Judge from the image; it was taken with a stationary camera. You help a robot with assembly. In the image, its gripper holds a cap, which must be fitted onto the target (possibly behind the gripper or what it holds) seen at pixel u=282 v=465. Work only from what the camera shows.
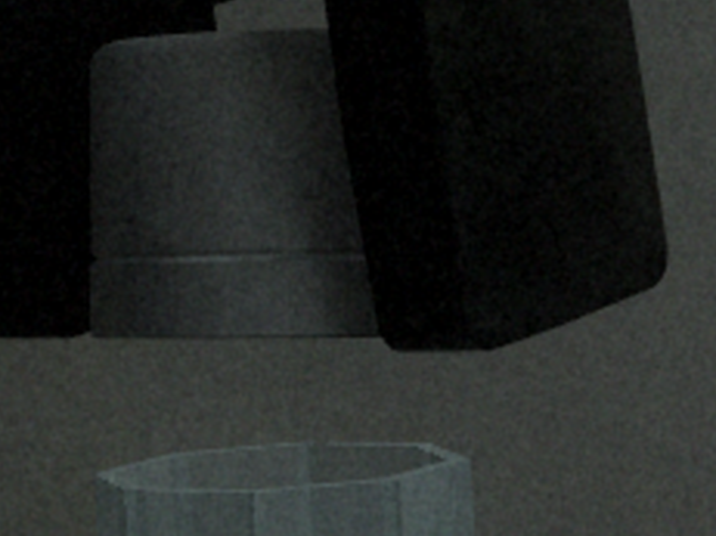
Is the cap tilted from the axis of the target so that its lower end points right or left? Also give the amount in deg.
Left, 2°
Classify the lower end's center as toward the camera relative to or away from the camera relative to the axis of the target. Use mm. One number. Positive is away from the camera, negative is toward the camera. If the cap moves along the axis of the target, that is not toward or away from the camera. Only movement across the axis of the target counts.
0.5
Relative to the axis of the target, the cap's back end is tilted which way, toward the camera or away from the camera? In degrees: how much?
Away, 5°
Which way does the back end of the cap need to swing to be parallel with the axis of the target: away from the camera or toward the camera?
Toward
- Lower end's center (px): (318, 336)
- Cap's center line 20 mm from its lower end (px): (315, 42)
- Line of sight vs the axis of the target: 83°
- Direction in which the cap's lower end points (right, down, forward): [0.01, 1.00, 0.03]
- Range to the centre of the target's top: 29.6 cm
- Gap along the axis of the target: 8.6 mm
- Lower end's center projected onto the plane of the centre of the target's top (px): (325, 462)
